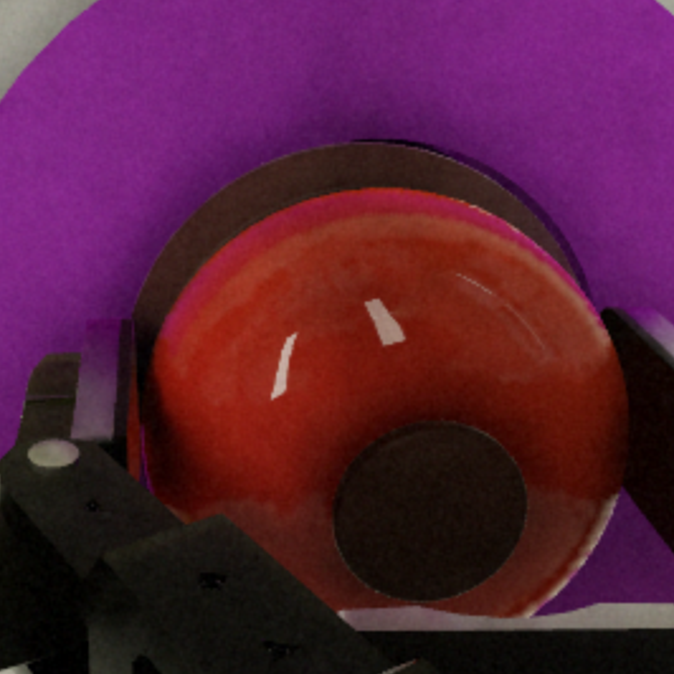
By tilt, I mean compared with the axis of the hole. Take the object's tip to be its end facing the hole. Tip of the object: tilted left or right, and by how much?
Right by 2°

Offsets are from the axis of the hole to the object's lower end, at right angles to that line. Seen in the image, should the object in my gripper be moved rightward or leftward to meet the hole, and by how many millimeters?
Rightward, 4.8 mm

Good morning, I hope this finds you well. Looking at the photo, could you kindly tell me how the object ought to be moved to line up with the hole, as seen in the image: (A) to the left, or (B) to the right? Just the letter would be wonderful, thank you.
B

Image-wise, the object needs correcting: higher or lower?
Lower

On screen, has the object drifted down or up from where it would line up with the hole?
Up

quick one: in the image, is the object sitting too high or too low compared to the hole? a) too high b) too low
a

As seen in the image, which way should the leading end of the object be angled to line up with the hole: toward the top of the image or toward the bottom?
bottom

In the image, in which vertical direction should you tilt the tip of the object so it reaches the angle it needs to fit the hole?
Down

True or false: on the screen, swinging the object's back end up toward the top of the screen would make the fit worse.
False
